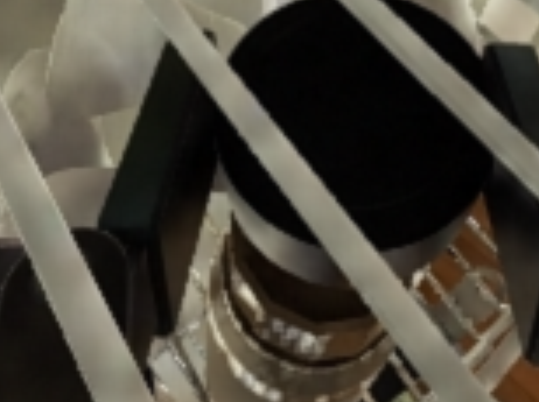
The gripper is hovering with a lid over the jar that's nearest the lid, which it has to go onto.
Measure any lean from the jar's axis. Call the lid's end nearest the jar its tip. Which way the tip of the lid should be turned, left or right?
It should be turned to the left.

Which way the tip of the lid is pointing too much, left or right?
It points too much to the right.

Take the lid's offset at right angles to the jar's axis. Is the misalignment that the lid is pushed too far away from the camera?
Yes

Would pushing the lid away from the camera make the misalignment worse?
Yes

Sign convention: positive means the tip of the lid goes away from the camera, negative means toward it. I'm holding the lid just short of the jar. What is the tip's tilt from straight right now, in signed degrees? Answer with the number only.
7

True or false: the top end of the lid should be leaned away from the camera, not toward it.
True
